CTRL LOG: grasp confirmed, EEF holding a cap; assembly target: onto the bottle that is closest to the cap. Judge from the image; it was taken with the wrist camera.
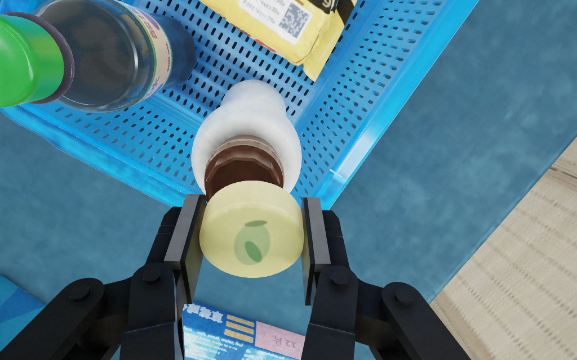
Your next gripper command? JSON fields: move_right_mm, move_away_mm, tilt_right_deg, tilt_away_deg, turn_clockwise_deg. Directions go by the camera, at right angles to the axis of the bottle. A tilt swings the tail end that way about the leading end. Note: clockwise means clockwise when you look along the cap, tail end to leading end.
{"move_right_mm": -5.7, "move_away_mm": -3.1, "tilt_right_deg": 0, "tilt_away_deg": -16, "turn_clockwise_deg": 0}
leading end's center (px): x=253, y=218
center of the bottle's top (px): x=242, y=192
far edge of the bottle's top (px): x=239, y=226
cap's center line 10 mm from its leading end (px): x=252, y=235
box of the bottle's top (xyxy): [205, 157, 279, 225]
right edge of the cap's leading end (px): x=301, y=221
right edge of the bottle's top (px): x=280, y=195
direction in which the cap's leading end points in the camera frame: [-0.04, -0.58, 0.81]
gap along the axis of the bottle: 18.9 mm
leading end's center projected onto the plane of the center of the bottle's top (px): x=254, y=200
